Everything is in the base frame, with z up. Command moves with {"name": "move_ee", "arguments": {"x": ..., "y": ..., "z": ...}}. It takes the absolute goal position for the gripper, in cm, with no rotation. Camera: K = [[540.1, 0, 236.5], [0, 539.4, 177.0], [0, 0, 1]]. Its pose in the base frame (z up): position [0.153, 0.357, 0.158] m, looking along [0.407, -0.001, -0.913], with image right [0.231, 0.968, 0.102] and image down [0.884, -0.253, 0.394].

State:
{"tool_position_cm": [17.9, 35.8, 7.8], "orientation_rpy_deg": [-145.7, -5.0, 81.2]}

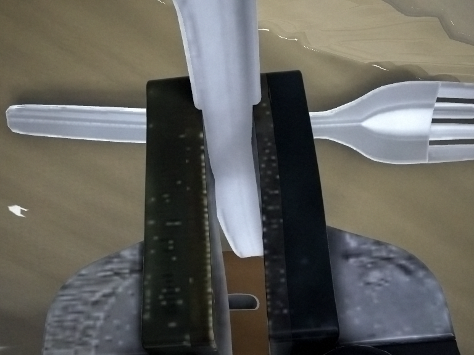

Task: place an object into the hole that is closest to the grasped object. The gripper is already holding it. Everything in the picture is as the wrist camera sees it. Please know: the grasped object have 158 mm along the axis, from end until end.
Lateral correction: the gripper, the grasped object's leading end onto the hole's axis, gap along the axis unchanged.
{"name": "move_ee", "arguments": {"x": 17.9, "y": 35.5, "z": 8.0}}

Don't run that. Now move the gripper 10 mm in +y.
{"name": "move_ee", "arguments": {"x": 17.9, "y": 36.8, "z": 7.8}}
